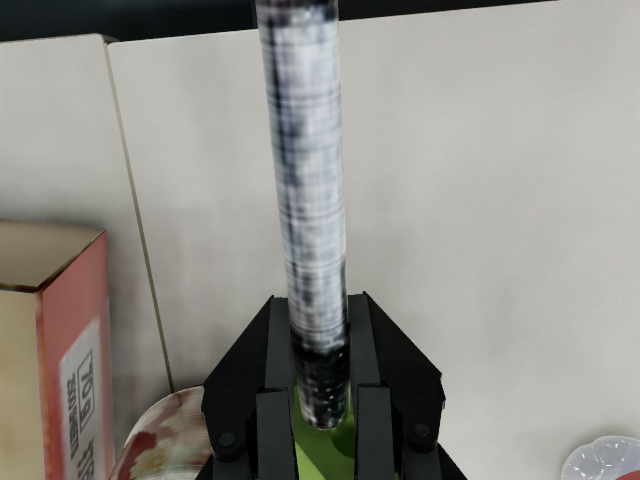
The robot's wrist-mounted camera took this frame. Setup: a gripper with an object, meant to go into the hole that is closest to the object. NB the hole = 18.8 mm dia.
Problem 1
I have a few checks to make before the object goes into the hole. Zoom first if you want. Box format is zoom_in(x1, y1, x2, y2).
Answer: zoom_in(230, 250, 460, 480)
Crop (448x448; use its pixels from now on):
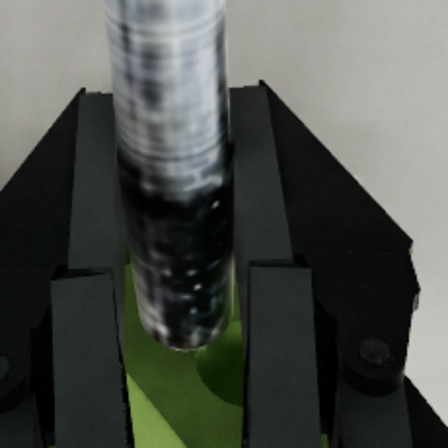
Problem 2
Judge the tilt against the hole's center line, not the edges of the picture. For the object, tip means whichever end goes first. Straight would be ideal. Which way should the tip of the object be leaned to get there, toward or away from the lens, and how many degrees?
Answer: Toward the lens, 2°
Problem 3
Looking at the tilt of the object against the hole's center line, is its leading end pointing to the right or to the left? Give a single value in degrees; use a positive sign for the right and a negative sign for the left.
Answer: 8
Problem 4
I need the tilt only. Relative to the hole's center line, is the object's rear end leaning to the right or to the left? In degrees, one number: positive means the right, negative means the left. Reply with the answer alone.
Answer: -8
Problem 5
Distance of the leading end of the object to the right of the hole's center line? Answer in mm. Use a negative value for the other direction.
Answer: -12.0
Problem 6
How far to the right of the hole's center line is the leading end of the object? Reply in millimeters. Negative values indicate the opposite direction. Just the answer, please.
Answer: -12.0
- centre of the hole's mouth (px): [246, 362]
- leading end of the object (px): [187, 320]
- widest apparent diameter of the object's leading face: 84 px
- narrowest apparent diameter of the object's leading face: 68 px
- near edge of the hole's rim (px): [240, 407]
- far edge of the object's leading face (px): [194, 287]
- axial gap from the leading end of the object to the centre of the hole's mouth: 9.4 mm
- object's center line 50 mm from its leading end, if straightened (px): [221, 102]
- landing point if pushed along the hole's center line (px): [181, 354]
